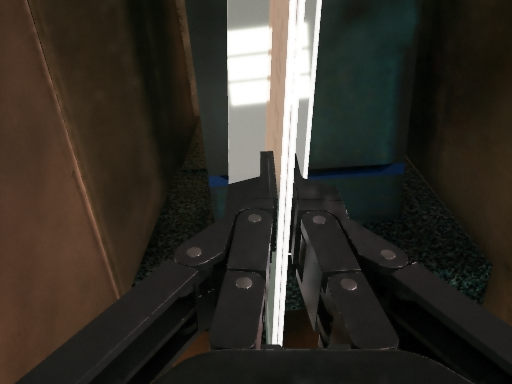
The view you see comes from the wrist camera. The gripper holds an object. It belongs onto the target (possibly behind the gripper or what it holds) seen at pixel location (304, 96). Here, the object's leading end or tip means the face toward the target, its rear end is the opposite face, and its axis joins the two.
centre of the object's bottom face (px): (270, 92)
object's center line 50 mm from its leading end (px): (274, 120)
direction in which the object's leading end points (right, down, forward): [0.01, -0.45, 0.90]
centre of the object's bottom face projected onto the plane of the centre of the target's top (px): (267, 61)
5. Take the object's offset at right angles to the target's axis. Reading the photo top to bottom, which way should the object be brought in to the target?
Toward the bottom
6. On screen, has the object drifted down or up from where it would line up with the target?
Up
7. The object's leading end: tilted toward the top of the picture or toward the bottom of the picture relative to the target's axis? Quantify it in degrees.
down, 2 degrees
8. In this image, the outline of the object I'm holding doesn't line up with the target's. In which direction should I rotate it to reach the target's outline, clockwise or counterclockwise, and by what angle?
Counterclockwise, 5°.
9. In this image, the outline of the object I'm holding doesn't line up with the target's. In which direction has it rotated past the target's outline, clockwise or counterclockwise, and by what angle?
Clockwise, 5°.
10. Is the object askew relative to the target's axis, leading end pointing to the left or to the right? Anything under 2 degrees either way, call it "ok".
ok
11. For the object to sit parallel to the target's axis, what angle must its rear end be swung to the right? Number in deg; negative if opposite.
0
